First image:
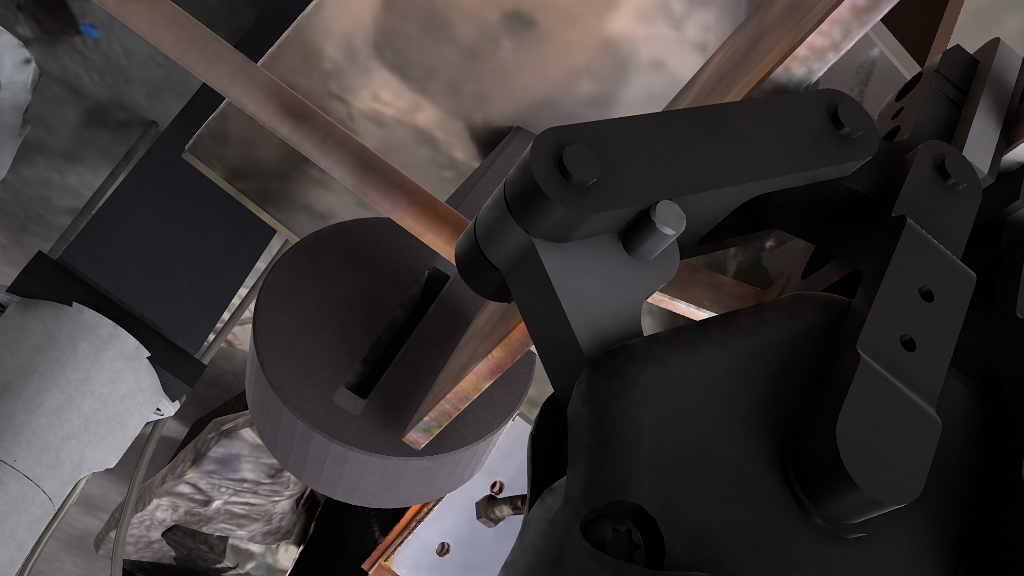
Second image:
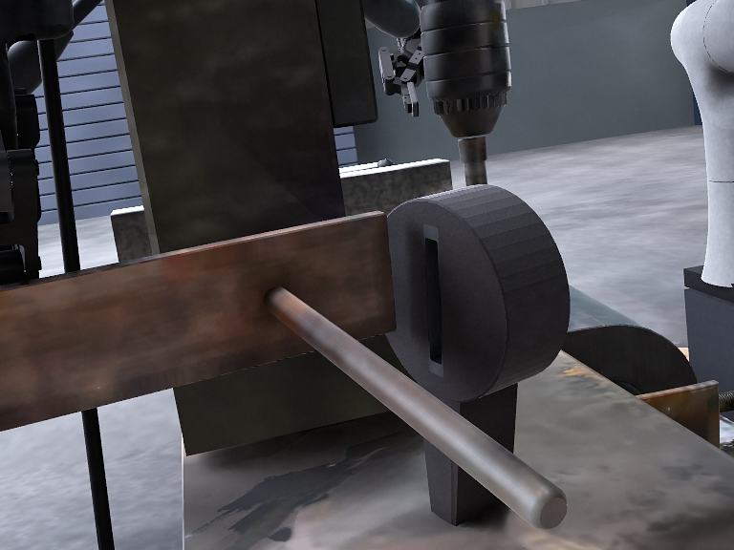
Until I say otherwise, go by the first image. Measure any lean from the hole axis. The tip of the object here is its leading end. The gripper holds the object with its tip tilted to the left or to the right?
The tip is tilted to the left.

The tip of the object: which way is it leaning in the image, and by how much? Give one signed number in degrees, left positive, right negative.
11°

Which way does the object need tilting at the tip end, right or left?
Right

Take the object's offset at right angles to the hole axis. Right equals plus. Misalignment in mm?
18.2 mm

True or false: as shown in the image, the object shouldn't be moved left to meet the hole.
False

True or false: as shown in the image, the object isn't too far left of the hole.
True

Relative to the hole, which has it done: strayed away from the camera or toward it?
toward
